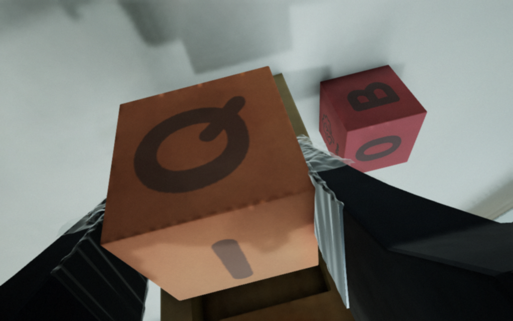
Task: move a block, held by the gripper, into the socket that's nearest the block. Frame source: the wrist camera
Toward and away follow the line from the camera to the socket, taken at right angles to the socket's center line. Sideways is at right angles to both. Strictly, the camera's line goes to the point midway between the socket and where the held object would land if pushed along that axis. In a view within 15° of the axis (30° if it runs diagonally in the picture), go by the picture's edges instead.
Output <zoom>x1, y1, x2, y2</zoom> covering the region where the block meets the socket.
<zoom>160, 71, 410, 321</zoom>
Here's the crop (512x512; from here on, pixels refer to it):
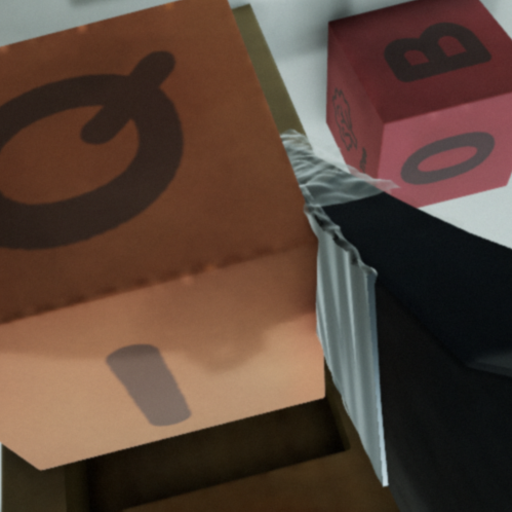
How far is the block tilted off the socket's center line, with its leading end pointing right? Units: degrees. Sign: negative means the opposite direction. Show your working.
Leading end at (159, 306)
30 mm back along its center line: (119, 219)
If it were straight, that would be at (115, 221)
The difference has a component of 3.8 px right
At about 6.42 px/mm, that's 3.8 / 6.42 = 0.6 mm
Its rear end leans asin(0.6 / 30) = 1° that way, so its leading end points left
Answer: -1
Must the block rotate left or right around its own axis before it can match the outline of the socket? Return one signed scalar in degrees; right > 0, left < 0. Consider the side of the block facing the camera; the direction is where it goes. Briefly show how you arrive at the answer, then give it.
Across its leading end, its midline runs from (35, 339) to (284, 274)
Matched to the socket, that would run from (35, 339) to (284, 273)
So it's rolled about 0°
Answer: 0
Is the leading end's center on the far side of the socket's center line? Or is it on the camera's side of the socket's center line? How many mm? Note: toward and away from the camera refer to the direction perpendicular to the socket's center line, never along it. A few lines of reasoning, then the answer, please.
Leading end at (159, 306), socket at (182, 352)
Gap along the axis ≈ 16.8 mm
Pushed straight in, it lands at (178, 341)
Its miss has a component of 11.4 px away from the camera
Scale that way ≈ 4.31 px/mm
Offset = 11.4 / 4.31 = 2.6 mm
Answer: 2.6 mm to the far side
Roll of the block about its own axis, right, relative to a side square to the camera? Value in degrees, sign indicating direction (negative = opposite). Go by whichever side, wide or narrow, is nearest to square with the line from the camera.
-13
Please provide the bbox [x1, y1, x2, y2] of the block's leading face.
[32, 178, 325, 472]
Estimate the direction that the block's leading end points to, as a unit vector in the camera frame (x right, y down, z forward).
[0.17, 0.61, 0.77]
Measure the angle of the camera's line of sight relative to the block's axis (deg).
30
